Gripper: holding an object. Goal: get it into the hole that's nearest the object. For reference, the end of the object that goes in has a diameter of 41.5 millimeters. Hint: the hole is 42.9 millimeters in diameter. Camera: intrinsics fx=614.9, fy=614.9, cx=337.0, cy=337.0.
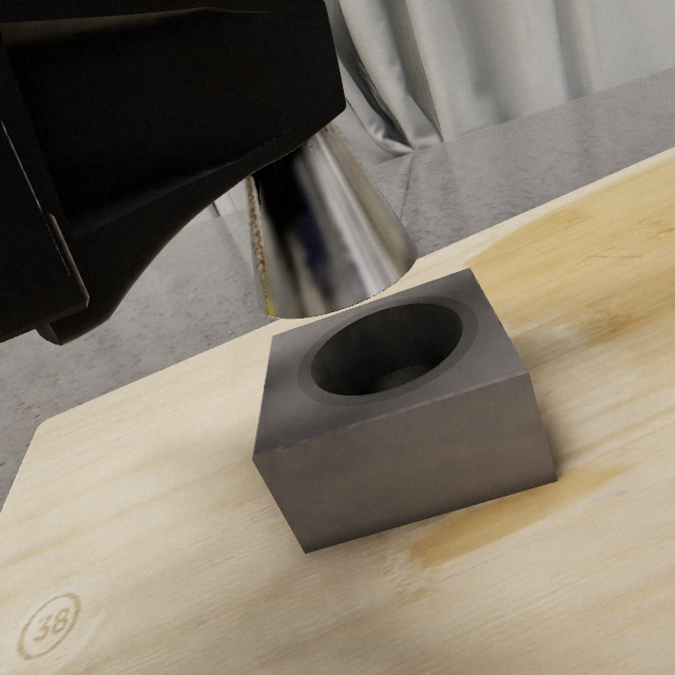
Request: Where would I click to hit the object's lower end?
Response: x=336, y=274

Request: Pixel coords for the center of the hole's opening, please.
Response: x=384, y=345

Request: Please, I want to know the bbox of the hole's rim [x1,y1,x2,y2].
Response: [310, 303, 462, 395]

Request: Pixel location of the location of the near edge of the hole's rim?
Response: x=401, y=385

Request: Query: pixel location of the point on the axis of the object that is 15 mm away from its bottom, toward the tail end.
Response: x=316, y=218

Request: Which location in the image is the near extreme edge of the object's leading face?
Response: x=348, y=307

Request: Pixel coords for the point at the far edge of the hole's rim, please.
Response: x=370, y=313

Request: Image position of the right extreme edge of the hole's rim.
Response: x=459, y=316

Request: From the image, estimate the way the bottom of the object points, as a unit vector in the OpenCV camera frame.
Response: [0.32, 0.83, 0.46]

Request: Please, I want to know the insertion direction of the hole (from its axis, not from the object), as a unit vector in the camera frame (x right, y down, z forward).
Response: [0.35, 0.82, 0.45]

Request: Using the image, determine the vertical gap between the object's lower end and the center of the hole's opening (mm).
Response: 25.7 mm

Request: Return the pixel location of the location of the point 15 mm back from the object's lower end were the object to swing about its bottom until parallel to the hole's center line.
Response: x=313, y=218

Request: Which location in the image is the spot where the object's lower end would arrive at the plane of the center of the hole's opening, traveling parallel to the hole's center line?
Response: x=370, y=358

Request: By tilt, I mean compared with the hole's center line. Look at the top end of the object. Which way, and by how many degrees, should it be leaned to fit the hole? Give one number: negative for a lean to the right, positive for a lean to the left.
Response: +2°

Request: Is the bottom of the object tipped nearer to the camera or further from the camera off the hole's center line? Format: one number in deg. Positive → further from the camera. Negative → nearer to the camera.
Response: 1

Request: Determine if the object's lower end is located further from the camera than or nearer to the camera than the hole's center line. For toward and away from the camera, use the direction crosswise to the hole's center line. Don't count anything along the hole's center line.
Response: nearer

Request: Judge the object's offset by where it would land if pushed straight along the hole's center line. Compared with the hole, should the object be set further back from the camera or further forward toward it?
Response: Further back

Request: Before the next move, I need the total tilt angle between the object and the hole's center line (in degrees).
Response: 2°
